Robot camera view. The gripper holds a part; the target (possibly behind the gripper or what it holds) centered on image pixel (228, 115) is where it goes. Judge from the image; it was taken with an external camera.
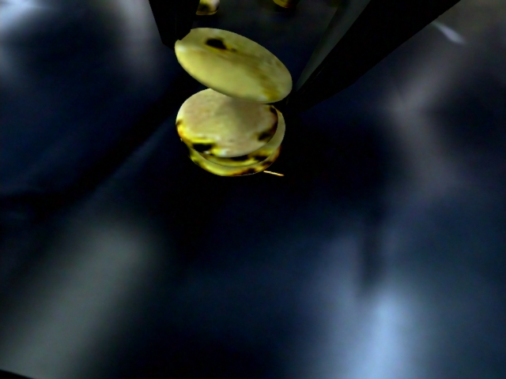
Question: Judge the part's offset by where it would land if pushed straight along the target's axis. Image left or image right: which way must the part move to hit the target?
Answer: Image left
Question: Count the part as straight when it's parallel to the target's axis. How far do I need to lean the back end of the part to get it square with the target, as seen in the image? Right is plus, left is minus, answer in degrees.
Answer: -16°
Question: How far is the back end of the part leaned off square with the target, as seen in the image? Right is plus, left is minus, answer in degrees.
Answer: 16°
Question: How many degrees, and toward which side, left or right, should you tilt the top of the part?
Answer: 16 degrees, left
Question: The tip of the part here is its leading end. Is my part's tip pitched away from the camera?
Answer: No.
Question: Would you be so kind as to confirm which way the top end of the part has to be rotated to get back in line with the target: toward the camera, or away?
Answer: Toward
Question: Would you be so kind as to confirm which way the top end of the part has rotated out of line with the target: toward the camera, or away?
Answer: Away
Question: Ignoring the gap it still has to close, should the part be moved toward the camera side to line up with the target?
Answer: Yes
